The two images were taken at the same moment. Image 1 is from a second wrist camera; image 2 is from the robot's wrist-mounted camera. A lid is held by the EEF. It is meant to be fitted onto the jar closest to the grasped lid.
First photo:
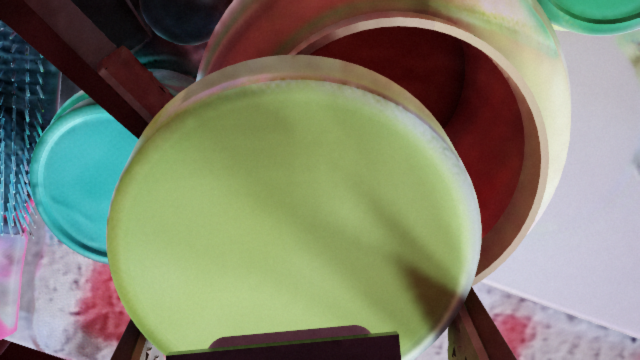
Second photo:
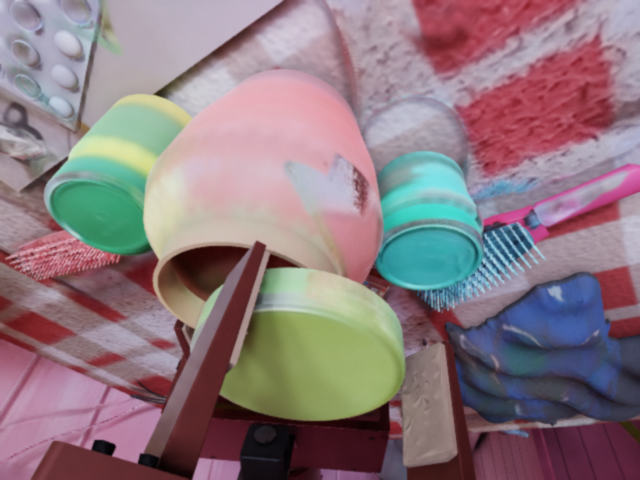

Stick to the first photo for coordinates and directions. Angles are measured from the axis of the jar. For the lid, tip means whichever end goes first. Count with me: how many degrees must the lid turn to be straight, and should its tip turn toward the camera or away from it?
6 degrees, away from the camera.
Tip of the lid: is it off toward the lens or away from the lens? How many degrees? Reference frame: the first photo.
Toward the lens, 6°
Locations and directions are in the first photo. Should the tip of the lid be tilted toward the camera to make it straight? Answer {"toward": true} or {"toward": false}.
{"toward": false}
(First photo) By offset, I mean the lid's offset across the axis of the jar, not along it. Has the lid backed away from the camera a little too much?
Yes
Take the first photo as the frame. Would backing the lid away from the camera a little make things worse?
Yes
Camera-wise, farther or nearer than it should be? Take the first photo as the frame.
Farther
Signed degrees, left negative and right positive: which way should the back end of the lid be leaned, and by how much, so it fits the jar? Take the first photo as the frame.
-3°
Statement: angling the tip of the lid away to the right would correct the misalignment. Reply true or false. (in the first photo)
true
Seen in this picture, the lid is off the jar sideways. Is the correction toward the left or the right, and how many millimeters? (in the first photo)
Toward the right, 25 mm
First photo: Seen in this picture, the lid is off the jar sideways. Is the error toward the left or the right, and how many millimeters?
Toward the left, 25 mm
